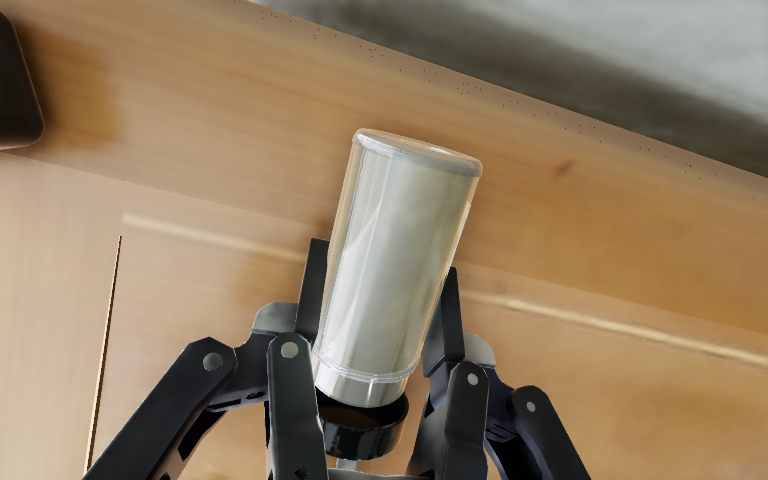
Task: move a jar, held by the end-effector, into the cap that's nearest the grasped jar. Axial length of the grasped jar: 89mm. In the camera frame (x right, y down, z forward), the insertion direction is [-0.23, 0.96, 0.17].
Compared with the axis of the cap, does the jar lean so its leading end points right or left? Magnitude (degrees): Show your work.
Leading end at (357, 369)
50 mm back along its center line: (389, 253)
If it were straight, that would be at (386, 247)
The difference has a component of 4.3 px right
At about 2.78 px/mm, that's 4.3 / 2.78 = 1.5 mm
Its rear end leans asin(1.5 / 50) = 2° that way, so its leading end points left
So: 2° left
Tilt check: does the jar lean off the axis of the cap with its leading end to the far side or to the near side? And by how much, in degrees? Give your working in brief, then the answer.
Leading end at (357, 369)
50 mm back along its center line: (389, 253)
If it were straight, that would be at (386, 247)
The difference has a component of 3.6 px to the near side
At about 0.55 px/mm, that's 3.6 / 0.55 = 6.5 mm
Its rear end leans asin(6.5 / 50) = 7° that way, so its leading end points to the far side
So: 7° to the far side
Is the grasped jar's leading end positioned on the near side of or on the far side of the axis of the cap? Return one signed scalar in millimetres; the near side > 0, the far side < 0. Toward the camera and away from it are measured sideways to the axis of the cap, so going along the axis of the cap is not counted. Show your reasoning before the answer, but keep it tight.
Leading end at (357, 369), cap at (354, 391)
Gap along the axis ≈ 9.1 mm
Pushed straight in, it lands at (352, 390)
Its miss has a component of 0.5 px to the far side
Scale that way ≈ 1.42 px/mm
Offset = 0.5 / 1.42 = 0.4 mm
So: -0.4
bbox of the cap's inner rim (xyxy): [300, 363, 406, 428]
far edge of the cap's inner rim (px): (360, 365)
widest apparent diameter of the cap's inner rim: 108 px
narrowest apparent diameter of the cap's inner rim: 61 px
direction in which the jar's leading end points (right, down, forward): [-0.25, 0.92, 0.30]
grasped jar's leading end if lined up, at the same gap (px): (359, 370)
